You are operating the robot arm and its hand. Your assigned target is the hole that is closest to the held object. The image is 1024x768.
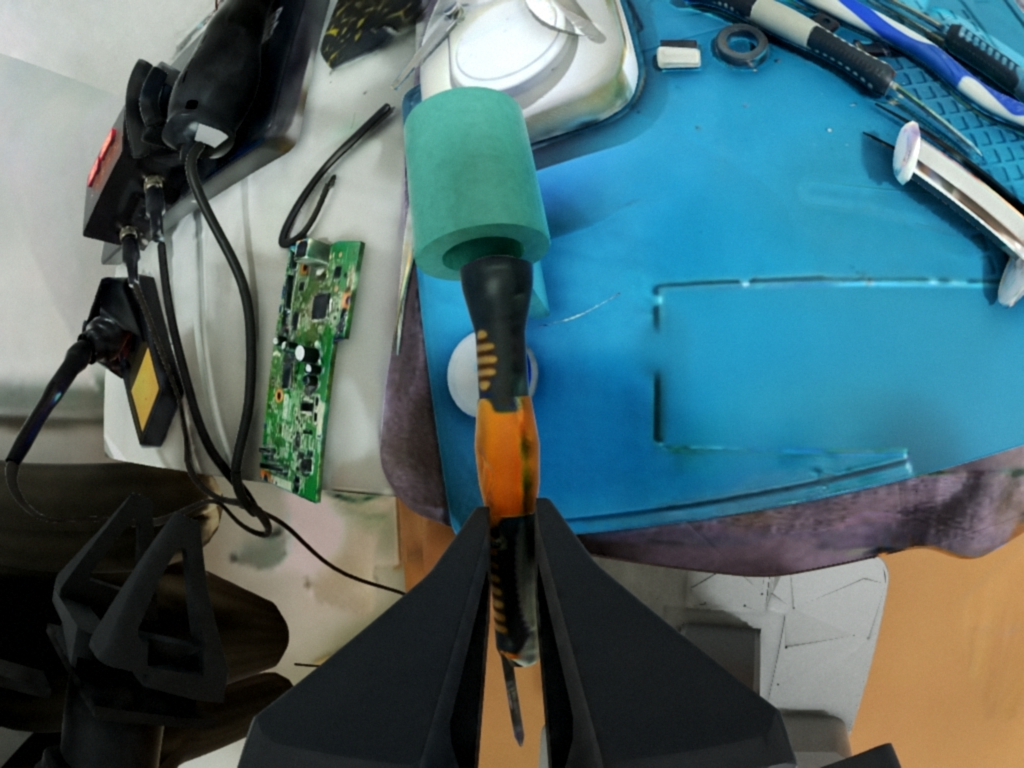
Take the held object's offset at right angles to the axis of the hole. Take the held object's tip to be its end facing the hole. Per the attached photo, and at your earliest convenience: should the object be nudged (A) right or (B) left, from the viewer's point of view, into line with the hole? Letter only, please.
B
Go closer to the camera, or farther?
Farther.
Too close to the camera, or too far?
Too close.
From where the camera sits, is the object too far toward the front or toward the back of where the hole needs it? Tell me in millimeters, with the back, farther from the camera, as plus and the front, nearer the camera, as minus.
-1.5 mm
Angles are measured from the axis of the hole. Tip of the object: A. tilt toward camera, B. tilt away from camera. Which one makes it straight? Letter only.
B
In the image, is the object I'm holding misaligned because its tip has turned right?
Yes
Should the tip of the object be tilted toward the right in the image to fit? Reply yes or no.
no
